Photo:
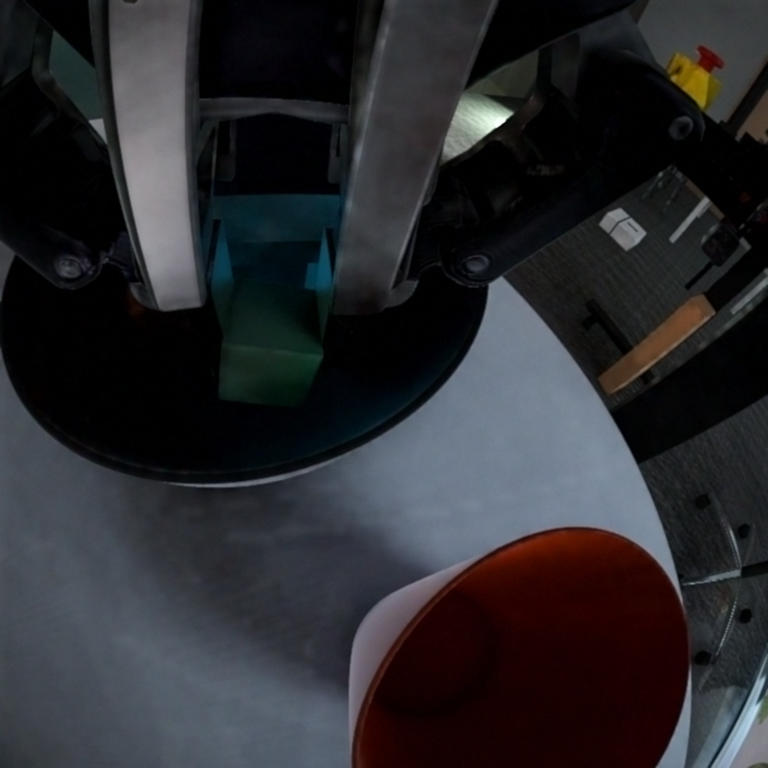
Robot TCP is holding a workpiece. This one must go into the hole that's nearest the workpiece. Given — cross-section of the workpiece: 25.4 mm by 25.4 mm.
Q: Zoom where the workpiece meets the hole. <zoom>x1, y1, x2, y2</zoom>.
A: <zoom>190, 210, 390, 410</zoom>
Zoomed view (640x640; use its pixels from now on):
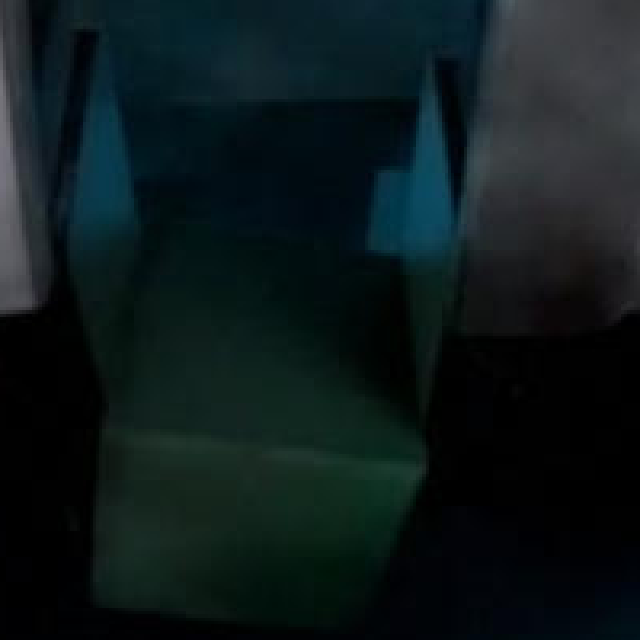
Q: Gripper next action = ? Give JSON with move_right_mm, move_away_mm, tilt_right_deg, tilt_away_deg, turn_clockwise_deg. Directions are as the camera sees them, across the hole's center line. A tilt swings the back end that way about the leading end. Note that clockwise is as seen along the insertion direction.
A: {"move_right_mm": -0.2, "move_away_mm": -1.7, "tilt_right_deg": 7, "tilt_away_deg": 7, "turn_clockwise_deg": -8}
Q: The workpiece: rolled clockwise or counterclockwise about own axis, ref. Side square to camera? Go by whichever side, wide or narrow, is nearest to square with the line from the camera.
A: clockwise
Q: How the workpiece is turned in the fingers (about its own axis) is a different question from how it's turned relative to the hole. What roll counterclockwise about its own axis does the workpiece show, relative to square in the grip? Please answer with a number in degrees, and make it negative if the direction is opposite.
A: -10
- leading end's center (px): (258,327)
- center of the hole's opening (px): (251,280)
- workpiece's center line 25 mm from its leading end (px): (243,543)
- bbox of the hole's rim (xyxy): [92, 169, 417, 379]
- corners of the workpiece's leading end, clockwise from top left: (141,207), (420,252), (357,427), (118,396)
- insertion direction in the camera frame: [-0.24, -0.88, 0.41]
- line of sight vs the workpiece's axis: 46°
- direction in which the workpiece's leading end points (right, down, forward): [-0.13, -0.83, 0.54]
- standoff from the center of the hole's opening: 0.45 cm
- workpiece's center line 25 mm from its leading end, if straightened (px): (283,558)
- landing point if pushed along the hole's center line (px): (255,291)
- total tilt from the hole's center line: 10°
